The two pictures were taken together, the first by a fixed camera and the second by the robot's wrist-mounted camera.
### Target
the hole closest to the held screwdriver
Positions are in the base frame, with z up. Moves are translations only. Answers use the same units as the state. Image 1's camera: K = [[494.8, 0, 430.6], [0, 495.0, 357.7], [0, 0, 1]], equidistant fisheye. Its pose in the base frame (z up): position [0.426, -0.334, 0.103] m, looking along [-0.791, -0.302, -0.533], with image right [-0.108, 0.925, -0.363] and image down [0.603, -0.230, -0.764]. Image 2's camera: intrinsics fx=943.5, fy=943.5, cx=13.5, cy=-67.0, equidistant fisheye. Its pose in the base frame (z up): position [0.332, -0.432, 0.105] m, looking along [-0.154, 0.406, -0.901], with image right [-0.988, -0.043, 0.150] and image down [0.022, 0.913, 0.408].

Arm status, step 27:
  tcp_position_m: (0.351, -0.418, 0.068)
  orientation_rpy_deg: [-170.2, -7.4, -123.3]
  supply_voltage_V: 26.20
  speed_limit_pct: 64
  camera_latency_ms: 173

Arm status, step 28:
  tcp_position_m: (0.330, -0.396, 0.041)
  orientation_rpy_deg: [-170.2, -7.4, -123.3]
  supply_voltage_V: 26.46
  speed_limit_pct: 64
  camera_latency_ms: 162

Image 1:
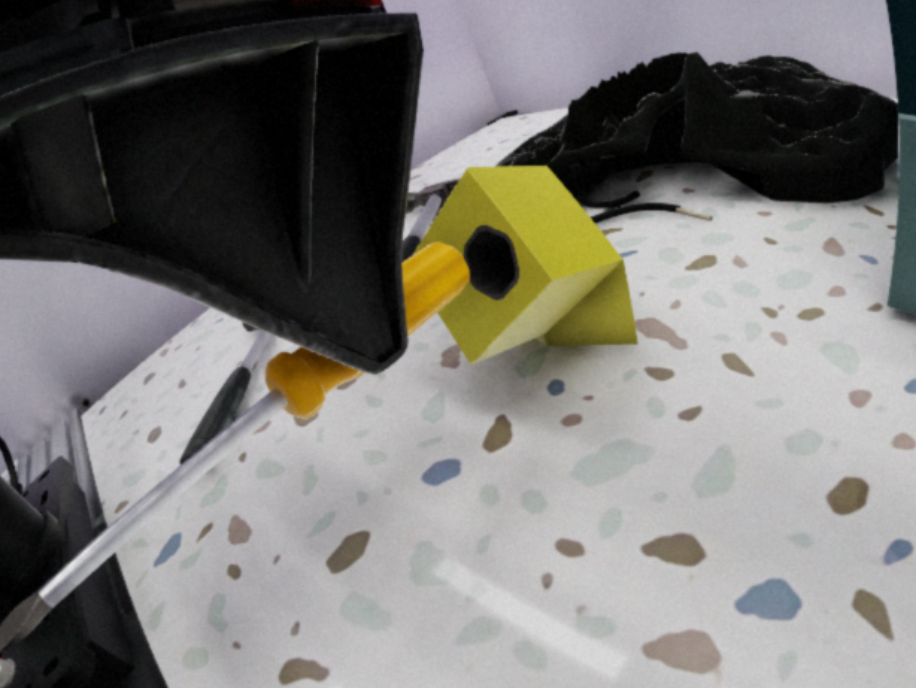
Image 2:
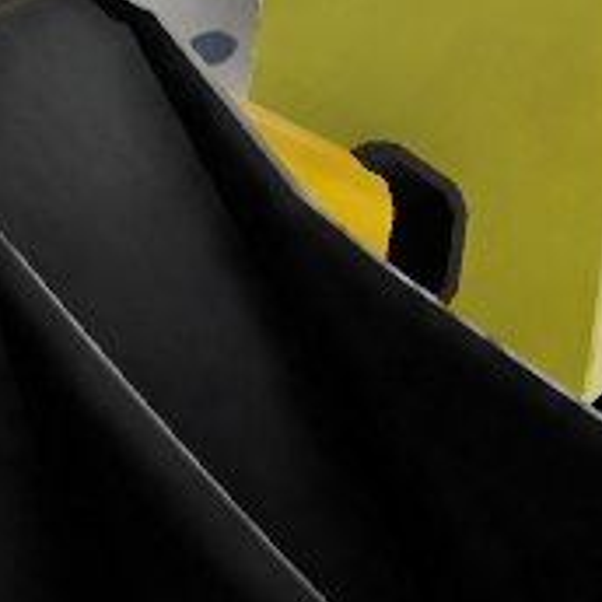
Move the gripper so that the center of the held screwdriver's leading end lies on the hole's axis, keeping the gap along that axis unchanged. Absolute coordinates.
(0.331, -0.396, 0.039)
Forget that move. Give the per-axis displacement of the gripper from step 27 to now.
(-0.021, 0.022, -0.027)
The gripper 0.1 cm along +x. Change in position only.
(0.001, 0.000, 0.000)
